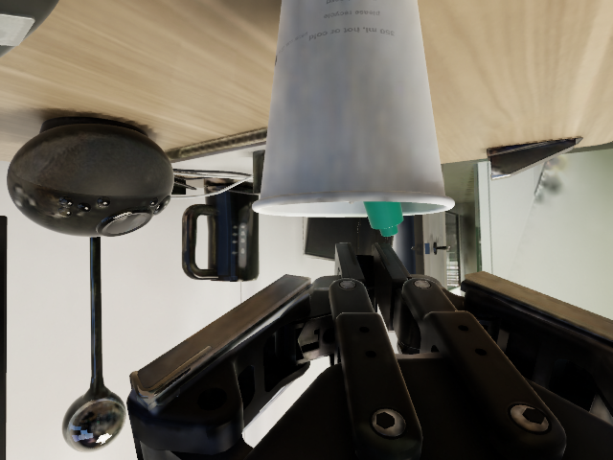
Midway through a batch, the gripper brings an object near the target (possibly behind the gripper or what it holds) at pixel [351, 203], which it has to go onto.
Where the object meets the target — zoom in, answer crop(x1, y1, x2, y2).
crop(290, 170, 410, 290)
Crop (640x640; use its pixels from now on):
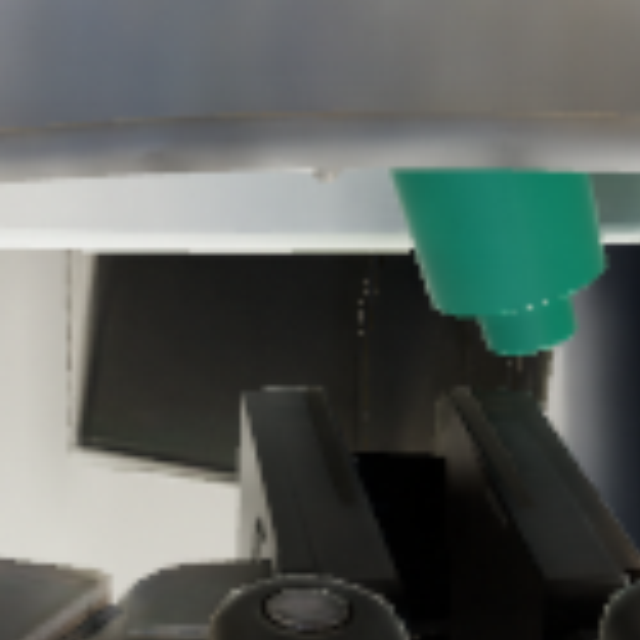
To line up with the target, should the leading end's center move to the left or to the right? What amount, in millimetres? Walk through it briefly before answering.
Leading end at (379,454), target at (327,181)
Gap along the axis ≈ 23.7 mm
Pushed straight on, it lands at (371,169)
Its miss has a component of 45.1 px to the right
Scale that way ≈ 11.9 px/mm
Offset = 45.1 / 11.9 = 3.8 mm
Answer: left, 3.8 mm
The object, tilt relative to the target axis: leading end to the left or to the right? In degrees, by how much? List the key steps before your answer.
Leading end at (379,454)
10 mm back along its center line: (380,576)
If it were straight, that would be at (382,576)
The difference has a component of 1.9 px to the left
At about 12.32 px/mm, that's 1.9 / 12.32 = 0.2 mm
Its back end leans asin(0.2 / 10) = 1° that way, so its leading end points to the right
Answer: right, 1 deg
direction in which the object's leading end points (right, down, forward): [-0.01, -1.00, 0.03]
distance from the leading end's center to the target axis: 9.9 mm
